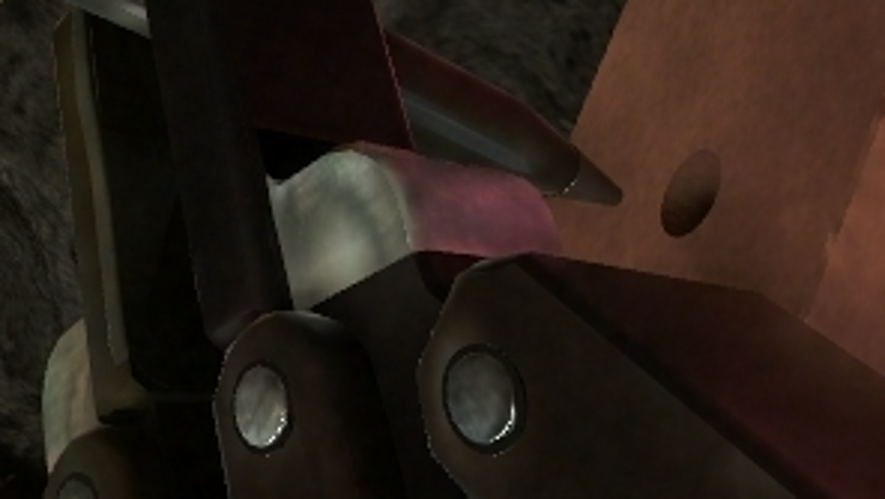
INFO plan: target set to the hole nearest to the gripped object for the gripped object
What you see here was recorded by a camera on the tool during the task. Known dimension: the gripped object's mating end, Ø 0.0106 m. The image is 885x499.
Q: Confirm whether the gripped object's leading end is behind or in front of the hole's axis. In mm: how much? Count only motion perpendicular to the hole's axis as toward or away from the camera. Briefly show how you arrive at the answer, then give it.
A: Leading end at (616, 197), hole at (690, 192)
Gap along the axis ≈ 15.7 mm
Pushed straight in, it lands at (726, 250)
Its miss has a component of 57.1 px toward the viewer
Scale that way ≈ 4.41 px/mm
Offset = 57.1 / 4.41 = 12.9 mm
Final answer: 12.9 mm in front
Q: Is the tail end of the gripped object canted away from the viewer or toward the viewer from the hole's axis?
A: Toward
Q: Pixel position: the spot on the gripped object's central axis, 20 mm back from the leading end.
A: (493, 139)
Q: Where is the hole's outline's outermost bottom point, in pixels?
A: (669, 236)
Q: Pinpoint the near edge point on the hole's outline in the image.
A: (713, 203)
